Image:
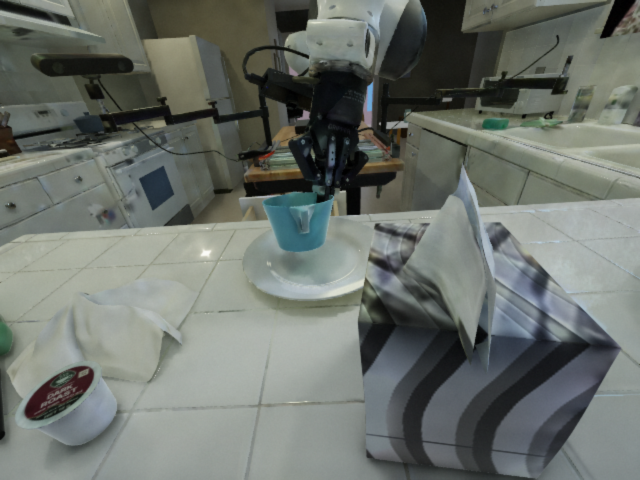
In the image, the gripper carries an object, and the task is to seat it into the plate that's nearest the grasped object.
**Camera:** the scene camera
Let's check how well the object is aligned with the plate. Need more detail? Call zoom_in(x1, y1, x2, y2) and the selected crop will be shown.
zoom_in(100, 140, 440, 480)
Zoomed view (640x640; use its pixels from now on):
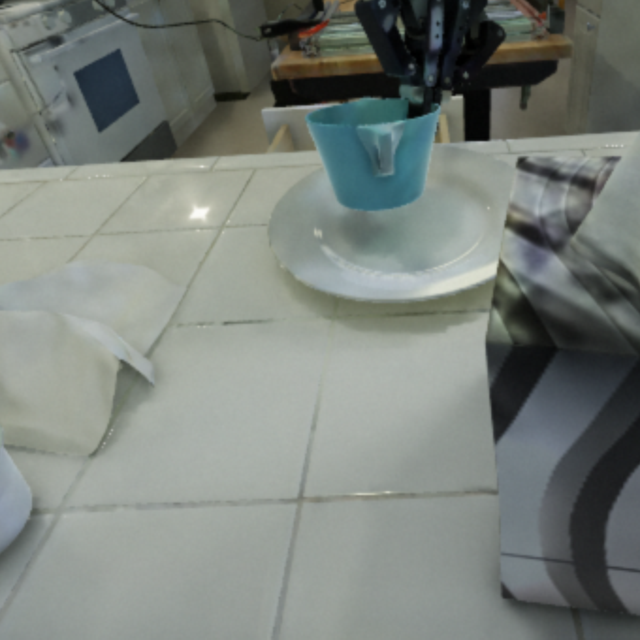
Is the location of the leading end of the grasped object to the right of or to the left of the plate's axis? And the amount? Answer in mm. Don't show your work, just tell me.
17.5 mm left
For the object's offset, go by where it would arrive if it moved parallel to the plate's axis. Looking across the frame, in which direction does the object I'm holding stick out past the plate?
To the left.
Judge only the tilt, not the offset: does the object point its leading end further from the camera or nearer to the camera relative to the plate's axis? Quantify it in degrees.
11° nearer
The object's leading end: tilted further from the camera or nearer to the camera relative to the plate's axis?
Nearer
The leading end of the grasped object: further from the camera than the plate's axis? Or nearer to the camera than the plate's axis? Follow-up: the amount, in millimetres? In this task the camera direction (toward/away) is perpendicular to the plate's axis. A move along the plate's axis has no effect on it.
Hard to tell from this view: somewhere between 8.0 mm nearer and 4.0 mm further. I'd look again from closer, or from another side.
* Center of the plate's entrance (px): x=404, y=204
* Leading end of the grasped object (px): x=380, y=195
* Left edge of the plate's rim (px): x=275, y=217
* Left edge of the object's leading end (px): x=337, y=199
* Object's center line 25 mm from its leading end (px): x=377, y=164
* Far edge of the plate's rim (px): x=396, y=148
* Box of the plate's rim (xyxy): [274, 147, 535, 293]
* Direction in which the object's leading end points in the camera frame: [0.07, 0.94, 0.34]
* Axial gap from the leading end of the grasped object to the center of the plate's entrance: 11.4 mm
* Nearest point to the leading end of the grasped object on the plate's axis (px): x=403, y=191
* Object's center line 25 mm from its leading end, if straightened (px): x=377, y=167
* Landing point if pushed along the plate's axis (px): x=382, y=207
